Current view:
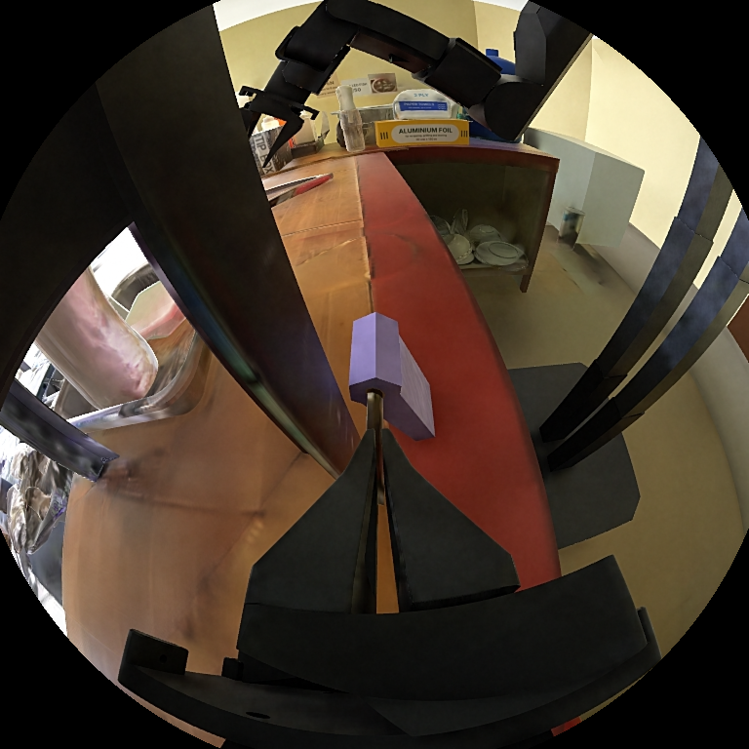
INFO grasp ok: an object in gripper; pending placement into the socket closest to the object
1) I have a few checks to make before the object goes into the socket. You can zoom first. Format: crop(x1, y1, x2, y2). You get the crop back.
crop(330, 340, 430, 440)
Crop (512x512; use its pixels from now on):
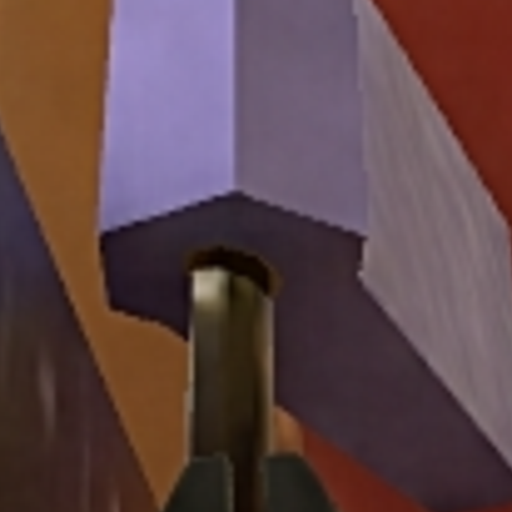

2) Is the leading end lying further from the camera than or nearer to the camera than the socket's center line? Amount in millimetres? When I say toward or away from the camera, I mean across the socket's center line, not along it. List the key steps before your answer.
Leading end at [231, 288], socket at [232, 274]
Gap along the axis ≈ 2.8 mm
Pushed straight in, it lands at [231, 262]
Its miss has a component of 11.8 px nearer to the camera
Scale that way ≈ 5.56 px/mm
Offset = 11.8 / 5.56 = 2.1 mm
Final answer: 2.1 mm nearer

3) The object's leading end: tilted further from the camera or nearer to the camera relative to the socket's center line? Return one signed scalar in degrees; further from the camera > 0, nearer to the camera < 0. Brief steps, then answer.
If it were straight, the object would be seen about 60° from end-on
It's seen about 58° from end-on
Its tail end leans 60 - 58 = 2° nearer to the camera, so its leading end points further from the camera
Final answer: +2
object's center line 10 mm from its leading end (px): [230, 385]
